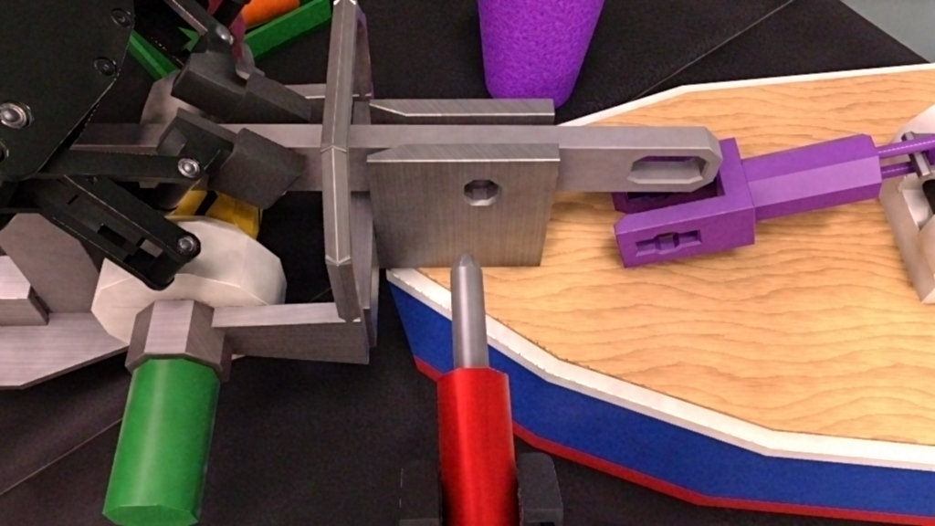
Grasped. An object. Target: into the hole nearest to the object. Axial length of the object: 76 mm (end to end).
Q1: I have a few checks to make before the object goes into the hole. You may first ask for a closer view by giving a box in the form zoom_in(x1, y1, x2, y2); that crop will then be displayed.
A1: zoom_in(310, 110, 590, 390)
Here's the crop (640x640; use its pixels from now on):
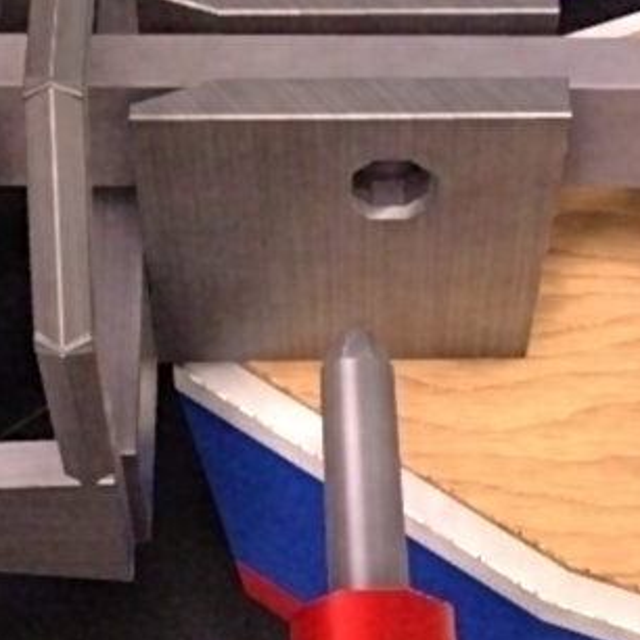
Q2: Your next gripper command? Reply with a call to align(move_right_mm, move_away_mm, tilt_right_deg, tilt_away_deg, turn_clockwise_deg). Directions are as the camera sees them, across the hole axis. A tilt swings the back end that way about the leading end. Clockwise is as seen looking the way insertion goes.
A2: align(4.8, 3.1, -1, -2, 0)
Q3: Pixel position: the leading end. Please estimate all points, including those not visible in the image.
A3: (354, 336)
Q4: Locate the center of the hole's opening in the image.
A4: (391, 189)
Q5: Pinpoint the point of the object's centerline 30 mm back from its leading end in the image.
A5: (368, 588)
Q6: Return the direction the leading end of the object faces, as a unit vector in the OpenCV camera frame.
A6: [-0.05, -0.86, 0.51]
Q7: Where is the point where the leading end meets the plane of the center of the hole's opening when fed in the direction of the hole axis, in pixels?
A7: (349, 174)
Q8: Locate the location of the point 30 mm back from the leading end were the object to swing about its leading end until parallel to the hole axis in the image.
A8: (361, 584)
